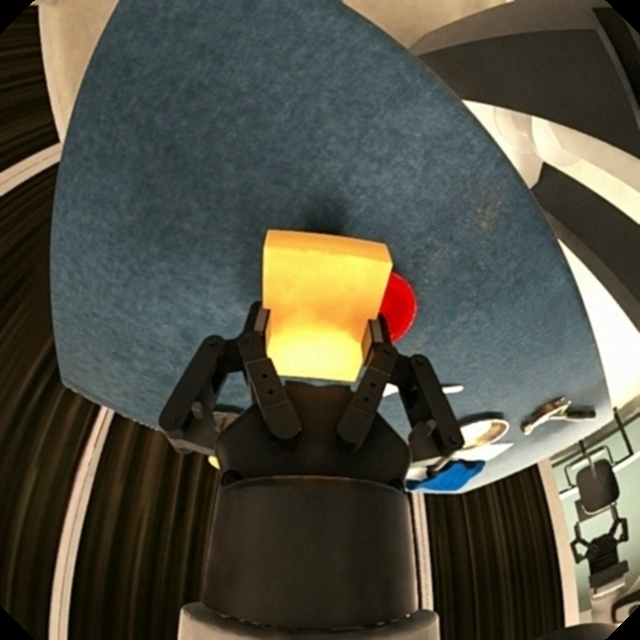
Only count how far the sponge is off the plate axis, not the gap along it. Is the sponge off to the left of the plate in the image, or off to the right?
It's off to the left.

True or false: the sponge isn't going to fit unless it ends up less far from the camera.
False

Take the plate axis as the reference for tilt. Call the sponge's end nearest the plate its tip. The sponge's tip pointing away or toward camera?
away
